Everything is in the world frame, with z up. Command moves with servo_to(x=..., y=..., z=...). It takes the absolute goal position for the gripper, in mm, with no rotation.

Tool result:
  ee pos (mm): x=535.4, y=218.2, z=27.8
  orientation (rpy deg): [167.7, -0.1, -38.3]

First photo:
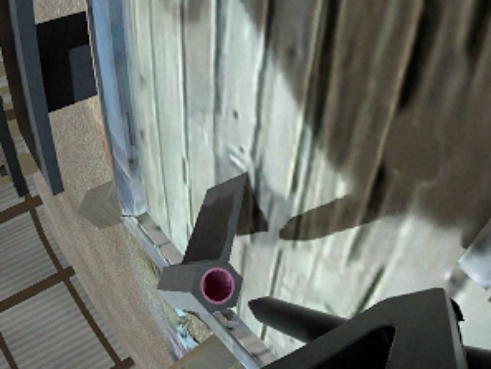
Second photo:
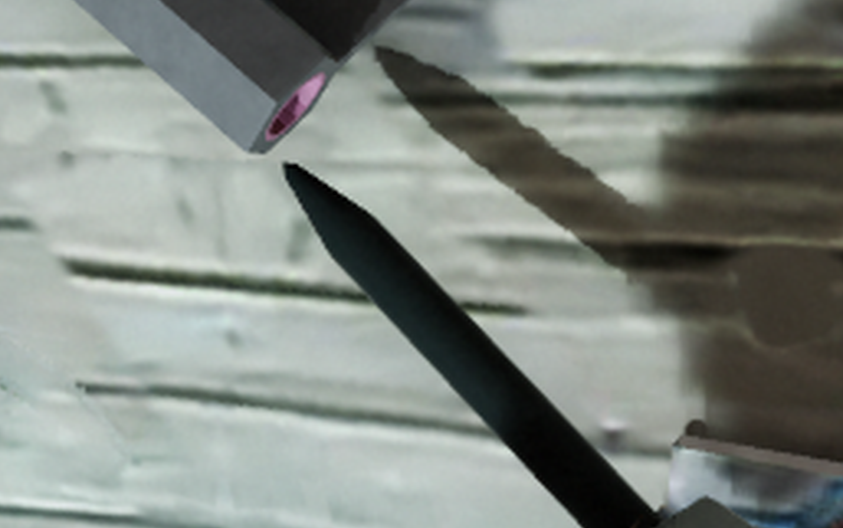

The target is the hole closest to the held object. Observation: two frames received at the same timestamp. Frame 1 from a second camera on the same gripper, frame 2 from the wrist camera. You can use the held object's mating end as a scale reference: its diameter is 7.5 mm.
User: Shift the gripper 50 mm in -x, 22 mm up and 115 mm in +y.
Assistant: servo_to(x=485.4, y=333.2, z=49.8)

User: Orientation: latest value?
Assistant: [167.7, -0.1, -38.3]
